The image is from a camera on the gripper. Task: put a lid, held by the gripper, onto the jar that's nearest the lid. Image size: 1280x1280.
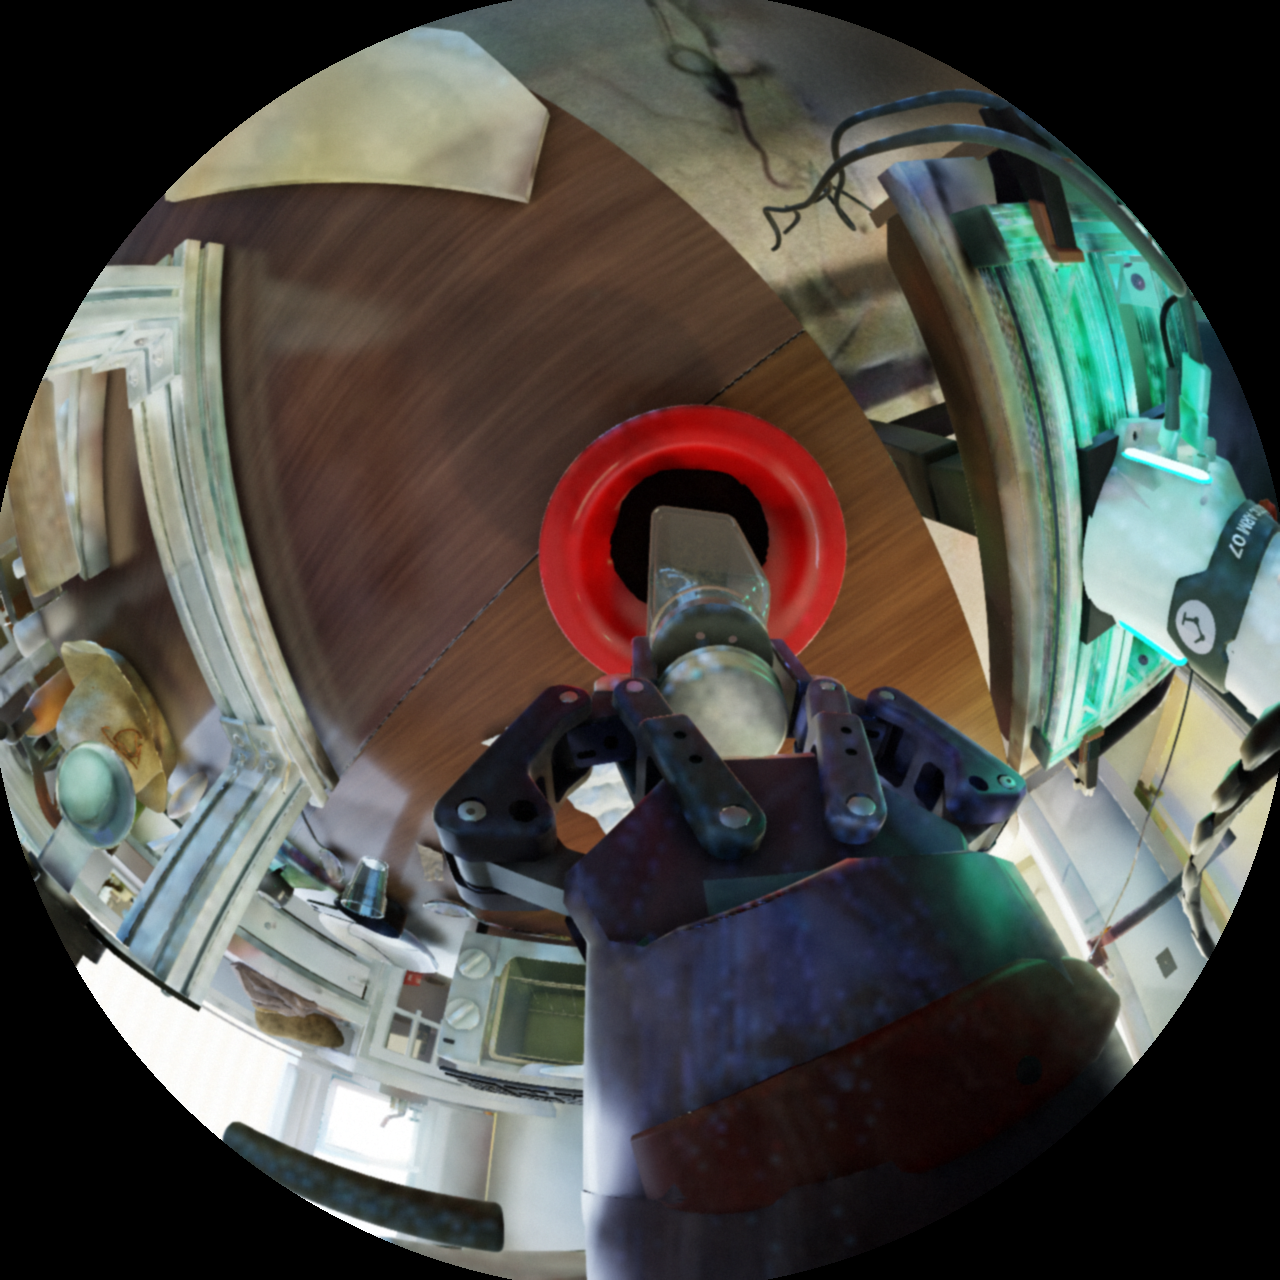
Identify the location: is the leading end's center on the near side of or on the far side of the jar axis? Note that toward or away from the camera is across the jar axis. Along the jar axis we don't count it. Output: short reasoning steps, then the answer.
Leading end at (719, 708), jar at (713, 664)
Gap along the axis ≈ 4.9 mm
Pushed straight on, it lands at (717, 699)
Its miss has a component of 35.6 px to the far side
Scale that way ≈ 2.41 px/mm
Offset = 35.6 / 2.41 = 14.8 mm
=> far side
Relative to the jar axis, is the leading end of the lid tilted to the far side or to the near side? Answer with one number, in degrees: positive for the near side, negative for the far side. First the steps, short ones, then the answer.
If it were straight, the lid would be seen about 40° from end-on
It's seen about 34° from end-on
Its rear end leans 40 - 34 = 6° to the near side, so its leading end points to the far side
=> -6
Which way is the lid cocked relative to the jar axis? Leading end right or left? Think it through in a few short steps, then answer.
Leading end at (719, 708)
10 mm back along its center line: (724, 725)
If it were straight, that would be at (723, 728)
The difference has a component of 1.5 px right
At about 3.15 px/mm, that's 1.5 / 3.15 = 0.5 mm
Its rear end leans asin(0.5 / 10) = 3° that way, so its leading end points left
=> left
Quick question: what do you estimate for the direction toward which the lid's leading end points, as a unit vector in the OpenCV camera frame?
[-0.01, -0.41, 0.91]
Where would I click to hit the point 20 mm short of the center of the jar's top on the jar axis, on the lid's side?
(721, 701)
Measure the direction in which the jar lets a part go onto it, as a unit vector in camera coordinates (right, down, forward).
[0.01, -0.50, 0.87]
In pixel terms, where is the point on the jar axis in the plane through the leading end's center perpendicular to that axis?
(715, 672)
